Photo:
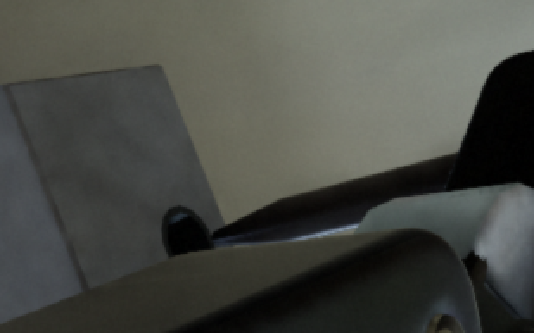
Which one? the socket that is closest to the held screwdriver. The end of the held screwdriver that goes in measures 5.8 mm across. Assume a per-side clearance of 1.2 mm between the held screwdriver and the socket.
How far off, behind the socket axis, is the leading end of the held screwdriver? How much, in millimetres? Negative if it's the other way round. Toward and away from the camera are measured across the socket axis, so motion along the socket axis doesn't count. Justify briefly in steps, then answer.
Leading end at (216, 238), socket at (189, 243)
Gap along the axis ≈ 1.5 mm
Pushed straight in, it lands at (207, 242)
Its miss has a component of 17.4 px away from the viewer
Scale that way ≈ 4.6 px/mm
Offset = 17.4 / 4.6 = 3.8 mm
=> 3.8

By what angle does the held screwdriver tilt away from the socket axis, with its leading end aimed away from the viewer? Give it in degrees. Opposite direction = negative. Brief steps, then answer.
Leading end at (216, 238)
20 mm back along its center line: (341, 207)
If it were straight, that would be at (340, 184)
The difference has a component of 6.4 px toward the viewer
At about 4.17 px/mm, that's 6.4 / 4.17 = 1.5 mm
Its back end leans asin(1.5 / 20) = 4° that way, so its leading end points away from the viewer
=> 4

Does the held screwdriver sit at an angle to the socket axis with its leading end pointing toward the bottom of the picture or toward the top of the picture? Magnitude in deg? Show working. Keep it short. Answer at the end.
Leading end at (216, 238)
20 mm back along its center line: (341, 207)
If it were straight, that would be at (340, 184)
The difference has a component of 20.8 px toward the bottom of the picture
At about 8.28 px/mm, that's 20.8 / 8.28 = 2.5 mm
Its back end leans asin(2.5 / 20) = 7° that way, so its leading end points toward the top of the picture
=> 7° up
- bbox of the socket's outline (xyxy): [166, 213, 211, 274]
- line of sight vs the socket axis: 54°
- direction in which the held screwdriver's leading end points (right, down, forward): [-0.78, 0.19, 0.60]
